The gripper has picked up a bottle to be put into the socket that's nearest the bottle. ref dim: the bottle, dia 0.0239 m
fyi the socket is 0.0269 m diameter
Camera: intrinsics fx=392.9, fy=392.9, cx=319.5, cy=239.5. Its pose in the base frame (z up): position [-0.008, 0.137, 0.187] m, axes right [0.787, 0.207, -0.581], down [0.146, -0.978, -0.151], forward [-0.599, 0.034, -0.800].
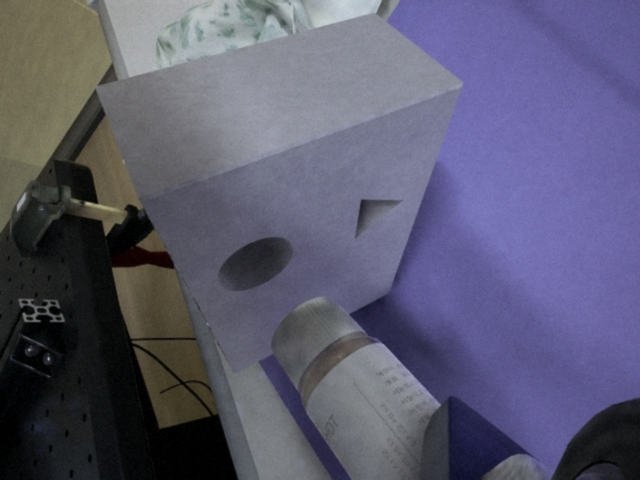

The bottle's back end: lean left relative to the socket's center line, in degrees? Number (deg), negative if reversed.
-8

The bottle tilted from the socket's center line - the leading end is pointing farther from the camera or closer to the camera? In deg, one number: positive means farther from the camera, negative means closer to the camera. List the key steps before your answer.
If it were straight, the bottle would be seen about 70° from end-on
It's seen about 61° from end-on
Its back end leans 70 - 61 = 9° closer to the camera, so its leading end points farther from the camera
Final answer: 9

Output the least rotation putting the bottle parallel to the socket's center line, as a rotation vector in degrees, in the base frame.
[2, 2, -12]

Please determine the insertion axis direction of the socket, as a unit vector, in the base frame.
[-0.78, 0.62, 0.00]

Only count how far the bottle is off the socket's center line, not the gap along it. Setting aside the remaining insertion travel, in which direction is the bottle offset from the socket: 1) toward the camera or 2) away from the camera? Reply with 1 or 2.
1

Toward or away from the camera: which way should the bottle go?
Away from the camera
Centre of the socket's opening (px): (256, 265)
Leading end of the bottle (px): (304, 326)
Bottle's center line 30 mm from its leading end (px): (380, 420)
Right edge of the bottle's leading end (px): (335, 302)
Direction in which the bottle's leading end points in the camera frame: [-0.58, -0.56, 0.59]
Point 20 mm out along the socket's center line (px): (283, 314)
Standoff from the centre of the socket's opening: 31.4 mm
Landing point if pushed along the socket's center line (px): (255, 239)
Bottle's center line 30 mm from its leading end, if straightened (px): (366, 436)
